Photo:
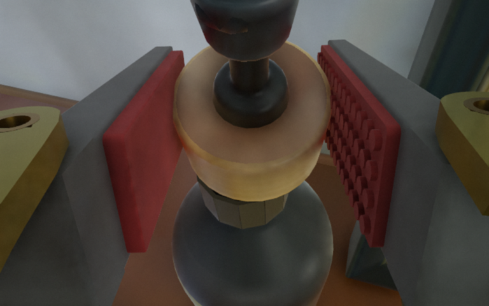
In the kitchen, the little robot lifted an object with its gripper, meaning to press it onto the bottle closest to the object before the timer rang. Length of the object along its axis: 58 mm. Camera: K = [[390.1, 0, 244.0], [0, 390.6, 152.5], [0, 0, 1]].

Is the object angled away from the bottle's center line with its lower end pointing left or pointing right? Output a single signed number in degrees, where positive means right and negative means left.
0
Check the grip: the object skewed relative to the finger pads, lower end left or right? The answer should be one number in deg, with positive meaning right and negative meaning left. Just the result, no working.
0
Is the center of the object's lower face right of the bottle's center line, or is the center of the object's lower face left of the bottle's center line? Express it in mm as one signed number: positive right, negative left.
+3.9
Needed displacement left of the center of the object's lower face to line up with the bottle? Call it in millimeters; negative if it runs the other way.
+3.9
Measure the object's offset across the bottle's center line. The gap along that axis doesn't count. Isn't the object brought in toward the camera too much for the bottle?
Yes
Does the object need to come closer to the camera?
No.
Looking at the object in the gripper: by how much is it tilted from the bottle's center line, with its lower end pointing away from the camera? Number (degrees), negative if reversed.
+8
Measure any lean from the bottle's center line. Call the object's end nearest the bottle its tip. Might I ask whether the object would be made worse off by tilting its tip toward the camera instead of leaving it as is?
No
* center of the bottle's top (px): (242, 161)
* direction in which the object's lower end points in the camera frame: [0.05, 0.43, 0.90]
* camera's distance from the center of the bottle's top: 12.8 cm
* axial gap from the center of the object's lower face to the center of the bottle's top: 18.8 mm
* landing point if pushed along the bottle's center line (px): (255, 173)
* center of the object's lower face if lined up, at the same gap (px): (238, 125)
